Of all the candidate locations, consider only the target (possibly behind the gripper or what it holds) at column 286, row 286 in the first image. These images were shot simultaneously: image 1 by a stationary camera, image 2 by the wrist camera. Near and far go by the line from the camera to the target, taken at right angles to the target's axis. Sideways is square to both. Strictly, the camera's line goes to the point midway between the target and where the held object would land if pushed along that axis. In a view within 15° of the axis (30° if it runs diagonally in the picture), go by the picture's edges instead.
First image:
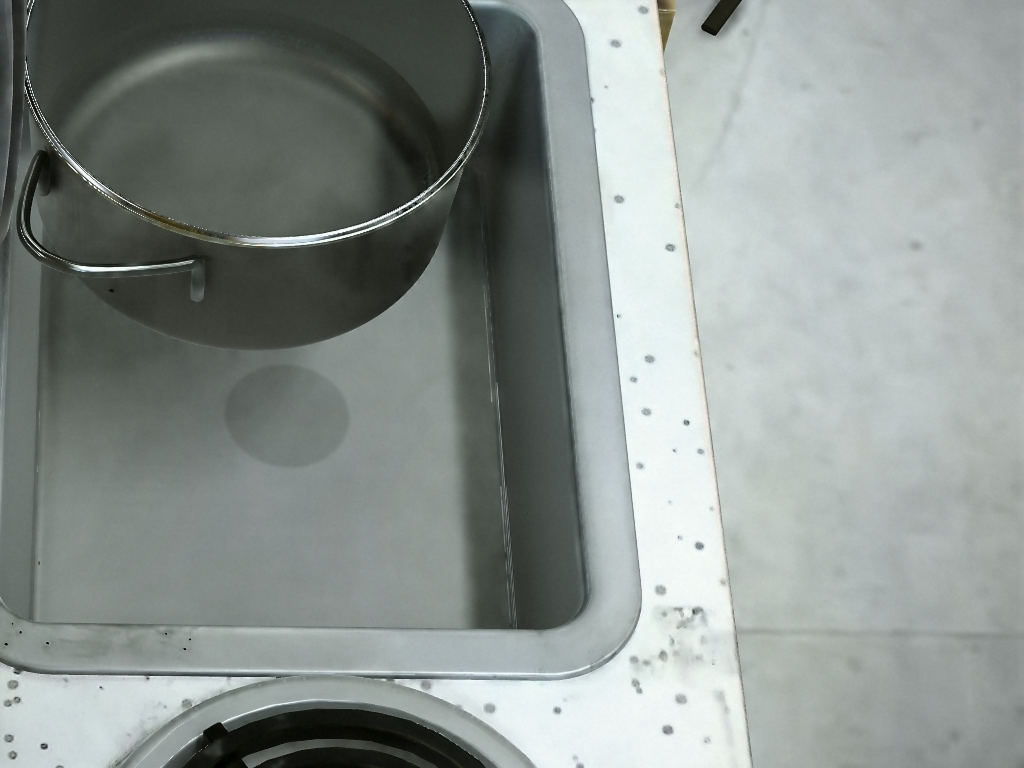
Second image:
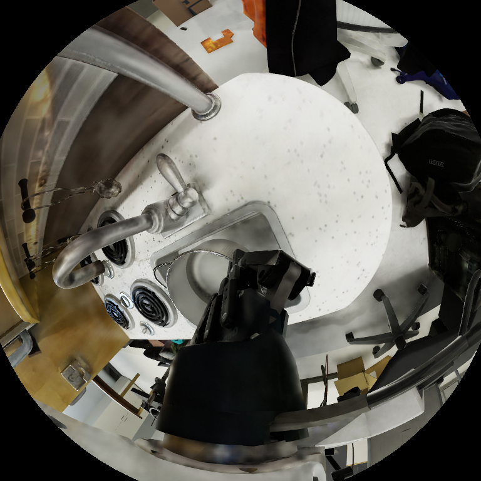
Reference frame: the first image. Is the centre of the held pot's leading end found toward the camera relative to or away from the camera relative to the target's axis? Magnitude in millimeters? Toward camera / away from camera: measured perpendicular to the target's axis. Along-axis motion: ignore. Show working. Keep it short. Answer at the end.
The first image: leading end at [240, 199], target at [286, 286]
The second image: leading end at [225, 274], target at [219, 282]
Let g be the gap along the axis, d the offset away from the first image's camera, and s the offset to the right in the first image
s ≈ -16.3 mm
In the first image it looks 23.0 mm out along the axis: 0.61 g + 0.8 d + 0.01 s = 23.0
In the second image it looks -15.9 mm out along the axis: 0.63 g - 0.61 d + 0.48 s = -15.9
Solving: g = 8.8 mm, d = 22.3 mm
Answer: Away, 22.3 mm
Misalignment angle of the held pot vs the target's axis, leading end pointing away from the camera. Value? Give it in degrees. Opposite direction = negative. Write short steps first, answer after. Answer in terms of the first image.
If it were straight, the held pot would be seen about 39° from end-on
It's seen about 39° from end-on
Its tail end leans 39 - 39 = 0°
Answer: 0
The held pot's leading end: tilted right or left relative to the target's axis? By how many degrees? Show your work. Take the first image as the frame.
Leading end at [240, 199]
50 mm back along its center line: [254, 86]
If it were straight, that would be at [253, 86]
The difference has a component of 0.9 px right
At about 3.65 px/mm, that's 0.9 / 3.65 = 0.2 mm
Its tail end leans asin(0.2 / 50) = 0° that way
Answer: 0°
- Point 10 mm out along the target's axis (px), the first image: [289, 265]
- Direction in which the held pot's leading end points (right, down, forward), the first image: [-0.15, 0.58, 0.80]
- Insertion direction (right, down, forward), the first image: [-0.14, 0.57, 0.81]
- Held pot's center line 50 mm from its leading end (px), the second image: [213, 293]
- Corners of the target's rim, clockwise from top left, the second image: [152, 261], [261, 207], [303, 303], [194, 325]
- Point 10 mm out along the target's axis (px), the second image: [217, 286]
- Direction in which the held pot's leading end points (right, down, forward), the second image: [0.25, -0.33, 0.91]
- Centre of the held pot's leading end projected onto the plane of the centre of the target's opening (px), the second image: [227, 271]
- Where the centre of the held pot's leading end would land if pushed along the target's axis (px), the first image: [238, 218]
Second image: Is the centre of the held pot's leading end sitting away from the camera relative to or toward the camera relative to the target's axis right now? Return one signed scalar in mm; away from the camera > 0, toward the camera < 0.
-27.7
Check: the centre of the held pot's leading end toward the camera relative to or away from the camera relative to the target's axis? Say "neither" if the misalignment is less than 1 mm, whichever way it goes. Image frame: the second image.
Toward
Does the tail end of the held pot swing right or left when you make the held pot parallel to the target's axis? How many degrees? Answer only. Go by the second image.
0°
